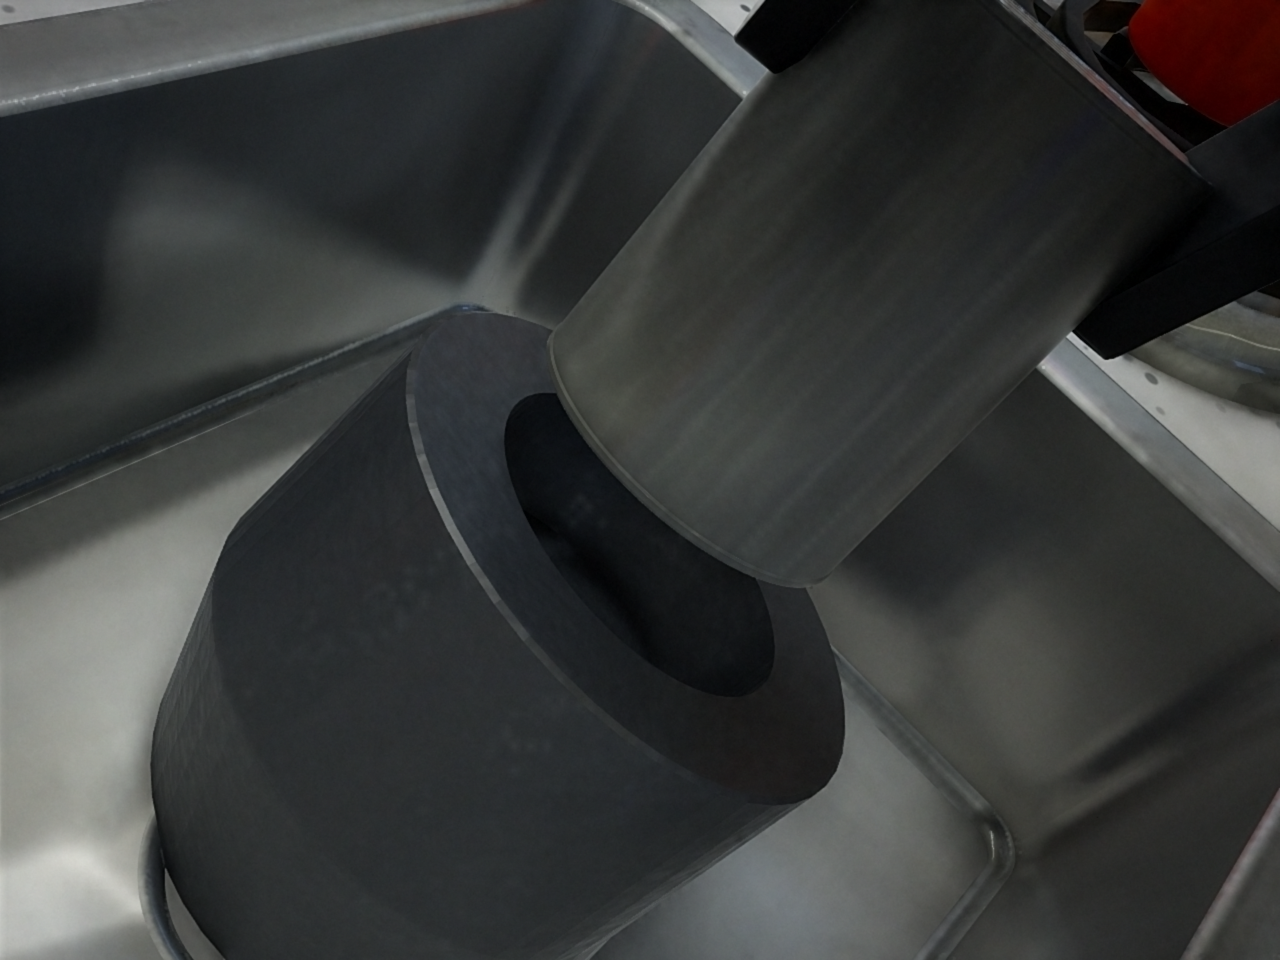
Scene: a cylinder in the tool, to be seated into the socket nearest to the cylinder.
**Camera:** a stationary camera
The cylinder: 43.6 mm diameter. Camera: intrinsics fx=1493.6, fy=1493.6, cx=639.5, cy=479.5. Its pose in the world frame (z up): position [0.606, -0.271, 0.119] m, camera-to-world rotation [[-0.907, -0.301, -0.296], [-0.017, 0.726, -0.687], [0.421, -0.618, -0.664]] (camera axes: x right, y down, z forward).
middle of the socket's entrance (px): (645,538)
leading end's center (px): (692,450)
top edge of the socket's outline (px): (525,397)
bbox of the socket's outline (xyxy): [504, 392, 773, 695]
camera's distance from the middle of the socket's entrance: 18.5 cm
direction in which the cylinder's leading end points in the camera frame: [-0.61, 0.69, 0.39]
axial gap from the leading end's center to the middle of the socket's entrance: 13.3 mm
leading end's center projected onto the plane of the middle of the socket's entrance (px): (616,516)

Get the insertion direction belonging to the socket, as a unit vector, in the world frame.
[0.33, 0.17, -0.93]

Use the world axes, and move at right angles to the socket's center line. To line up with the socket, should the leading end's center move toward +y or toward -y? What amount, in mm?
0.5 mm +y

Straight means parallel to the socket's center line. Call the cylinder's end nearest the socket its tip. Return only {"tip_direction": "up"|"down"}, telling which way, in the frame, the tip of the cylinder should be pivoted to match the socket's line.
{"tip_direction": "up"}

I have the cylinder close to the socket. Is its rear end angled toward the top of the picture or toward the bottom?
Top

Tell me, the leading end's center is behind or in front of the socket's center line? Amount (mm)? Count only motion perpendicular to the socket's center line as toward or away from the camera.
2.4 mm in front

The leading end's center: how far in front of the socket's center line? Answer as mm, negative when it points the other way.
2.4

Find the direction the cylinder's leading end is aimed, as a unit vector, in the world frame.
[0.23, 0.24, -0.94]

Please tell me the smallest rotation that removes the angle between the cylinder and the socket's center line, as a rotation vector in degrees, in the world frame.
[-3, -5, -2]
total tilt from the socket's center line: 7 deg
